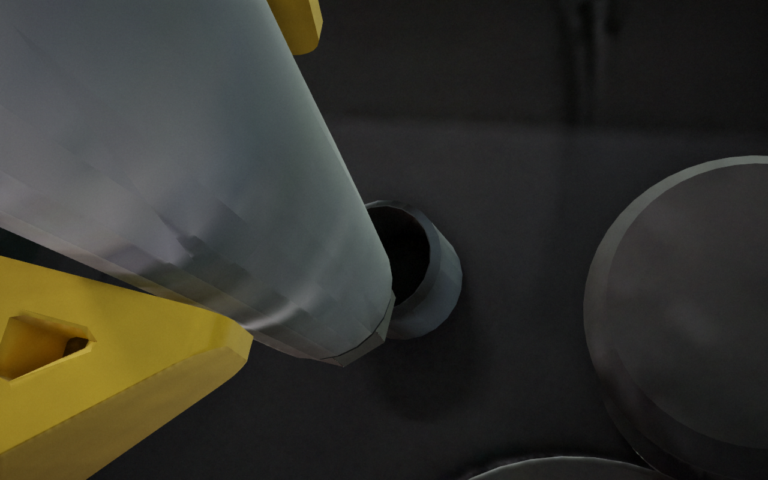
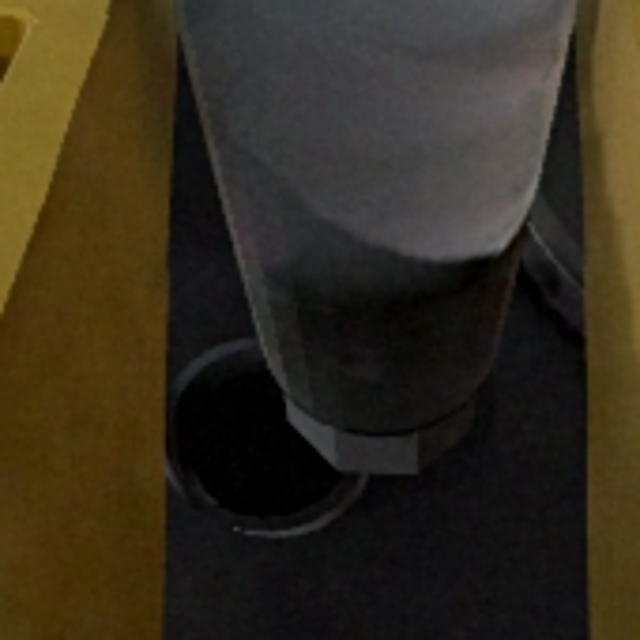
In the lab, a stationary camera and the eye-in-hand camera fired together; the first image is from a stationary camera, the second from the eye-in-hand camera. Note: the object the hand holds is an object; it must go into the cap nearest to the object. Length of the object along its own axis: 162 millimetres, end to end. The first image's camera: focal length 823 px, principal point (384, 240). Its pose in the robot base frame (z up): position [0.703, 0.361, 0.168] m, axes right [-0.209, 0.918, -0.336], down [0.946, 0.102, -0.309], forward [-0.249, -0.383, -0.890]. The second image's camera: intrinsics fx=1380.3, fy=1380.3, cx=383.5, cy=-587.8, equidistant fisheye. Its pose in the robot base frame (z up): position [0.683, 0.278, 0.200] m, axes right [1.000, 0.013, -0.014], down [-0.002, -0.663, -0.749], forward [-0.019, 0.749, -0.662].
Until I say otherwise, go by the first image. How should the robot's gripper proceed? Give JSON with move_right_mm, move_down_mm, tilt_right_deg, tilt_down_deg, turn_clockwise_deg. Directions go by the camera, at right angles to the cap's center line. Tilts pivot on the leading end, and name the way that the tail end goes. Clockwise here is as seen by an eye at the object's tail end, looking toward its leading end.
{"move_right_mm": 0.4, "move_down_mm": -14.8, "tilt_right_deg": -13, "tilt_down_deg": -3, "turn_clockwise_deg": 0}
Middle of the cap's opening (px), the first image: (377, 258)
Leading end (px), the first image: (336, 307)
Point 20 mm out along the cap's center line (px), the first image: (338, 225)
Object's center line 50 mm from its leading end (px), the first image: (266, 223)
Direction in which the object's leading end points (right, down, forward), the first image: [0.11, 0.27, 0.96]
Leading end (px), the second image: (382, 394)
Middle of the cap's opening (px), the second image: (262, 433)
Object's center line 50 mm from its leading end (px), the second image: (377, 174)
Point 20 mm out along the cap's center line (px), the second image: (245, 414)
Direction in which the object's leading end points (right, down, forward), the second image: [0.01, 0.89, 0.46]
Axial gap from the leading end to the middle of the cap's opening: 1.9 cm
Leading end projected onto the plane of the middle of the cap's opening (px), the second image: (384, 414)
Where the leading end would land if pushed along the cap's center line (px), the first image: (375, 330)

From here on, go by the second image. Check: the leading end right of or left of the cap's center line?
Right

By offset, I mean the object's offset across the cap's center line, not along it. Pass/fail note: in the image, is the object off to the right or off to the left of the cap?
Off to the right
